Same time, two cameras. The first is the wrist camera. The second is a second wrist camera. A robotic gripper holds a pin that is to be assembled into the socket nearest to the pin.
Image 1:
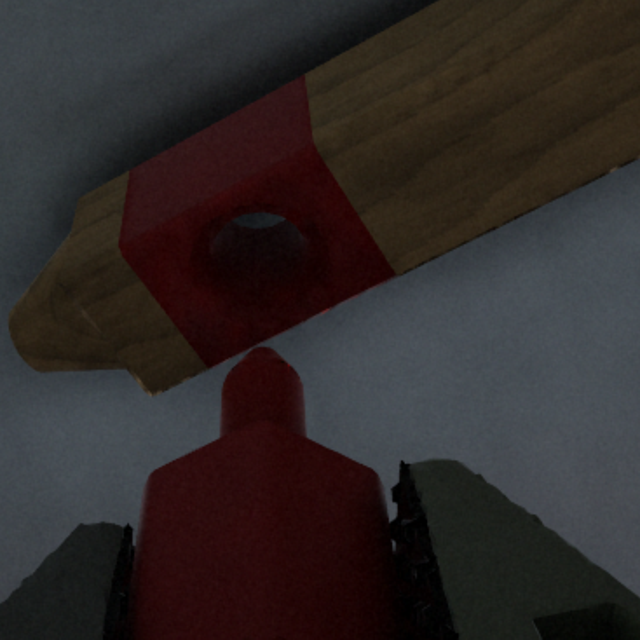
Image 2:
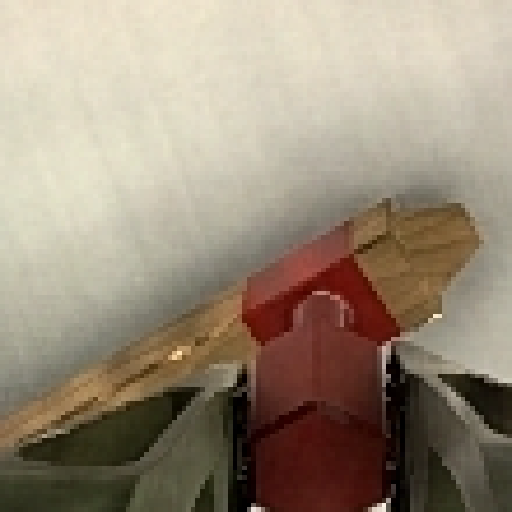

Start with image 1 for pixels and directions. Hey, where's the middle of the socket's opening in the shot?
(260, 265)

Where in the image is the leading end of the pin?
(262, 360)

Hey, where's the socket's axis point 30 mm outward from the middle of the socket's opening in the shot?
(268, 497)

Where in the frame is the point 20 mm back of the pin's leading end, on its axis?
(263, 504)

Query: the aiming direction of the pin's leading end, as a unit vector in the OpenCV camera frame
[0.02, -0.43, 0.90]

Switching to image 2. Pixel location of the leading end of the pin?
(320, 299)

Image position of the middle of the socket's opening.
(322, 326)

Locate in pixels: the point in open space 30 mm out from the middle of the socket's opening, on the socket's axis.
(317, 422)

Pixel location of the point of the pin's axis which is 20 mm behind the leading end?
(319, 369)

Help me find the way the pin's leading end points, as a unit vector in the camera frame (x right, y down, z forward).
[-0.02, -0.32, 0.95]

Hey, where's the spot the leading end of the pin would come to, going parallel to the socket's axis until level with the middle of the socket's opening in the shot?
(321, 285)

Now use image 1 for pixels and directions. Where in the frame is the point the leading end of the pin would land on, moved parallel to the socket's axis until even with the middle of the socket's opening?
(261, 327)

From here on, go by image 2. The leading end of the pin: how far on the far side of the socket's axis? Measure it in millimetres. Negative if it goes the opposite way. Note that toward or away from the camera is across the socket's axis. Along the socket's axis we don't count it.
-6.8

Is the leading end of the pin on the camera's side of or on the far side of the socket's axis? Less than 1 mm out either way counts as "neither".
Camera's side

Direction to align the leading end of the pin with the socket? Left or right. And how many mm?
0.7 mm right

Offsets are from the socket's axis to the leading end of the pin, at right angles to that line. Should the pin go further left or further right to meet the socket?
right

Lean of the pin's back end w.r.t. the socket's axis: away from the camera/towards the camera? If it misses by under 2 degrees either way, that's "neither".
Away

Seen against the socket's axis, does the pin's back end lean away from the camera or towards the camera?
Away
